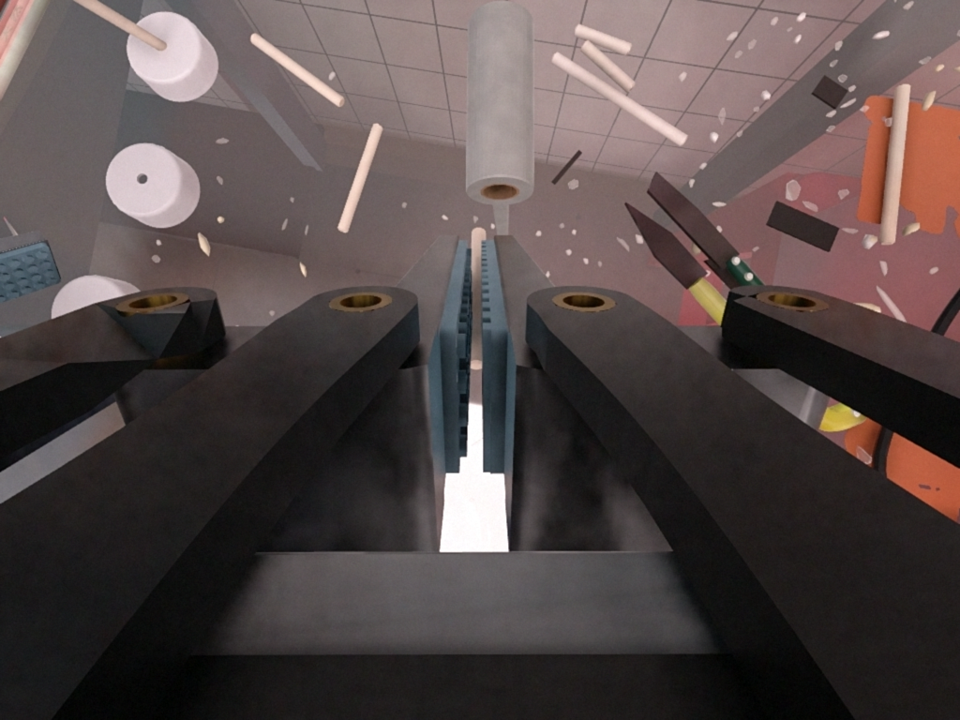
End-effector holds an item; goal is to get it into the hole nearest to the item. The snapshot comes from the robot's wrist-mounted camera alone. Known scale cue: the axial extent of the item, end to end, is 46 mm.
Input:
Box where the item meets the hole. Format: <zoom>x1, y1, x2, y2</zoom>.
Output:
<zoom>380, 150, 590, 360</zoom>
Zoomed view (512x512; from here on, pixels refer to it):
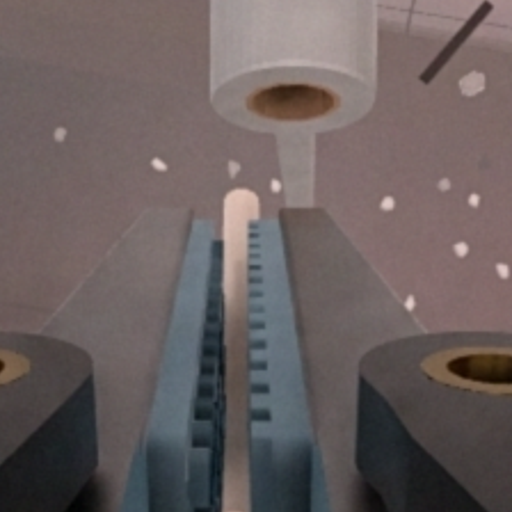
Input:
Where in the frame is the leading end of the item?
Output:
(241, 198)
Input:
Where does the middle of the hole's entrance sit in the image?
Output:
(292, 102)
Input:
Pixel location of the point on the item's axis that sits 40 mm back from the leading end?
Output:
(236, 477)
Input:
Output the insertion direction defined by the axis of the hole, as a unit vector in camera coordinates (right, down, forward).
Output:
[0.01, -1.00, 0.05]
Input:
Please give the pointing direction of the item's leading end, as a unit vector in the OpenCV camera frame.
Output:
[0.01, -0.86, 0.51]
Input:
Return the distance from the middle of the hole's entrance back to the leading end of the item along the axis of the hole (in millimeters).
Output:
11 mm
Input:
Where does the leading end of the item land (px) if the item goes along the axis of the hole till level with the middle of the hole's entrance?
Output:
(242, 109)
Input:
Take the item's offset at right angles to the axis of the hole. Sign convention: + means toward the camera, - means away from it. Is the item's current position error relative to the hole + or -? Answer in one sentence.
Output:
The error is -.
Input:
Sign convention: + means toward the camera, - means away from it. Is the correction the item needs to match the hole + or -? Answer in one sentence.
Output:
The correction is +.
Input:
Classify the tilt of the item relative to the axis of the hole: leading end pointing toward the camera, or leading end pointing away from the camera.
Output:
Away
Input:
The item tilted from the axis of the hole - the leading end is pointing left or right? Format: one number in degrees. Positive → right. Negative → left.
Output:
0
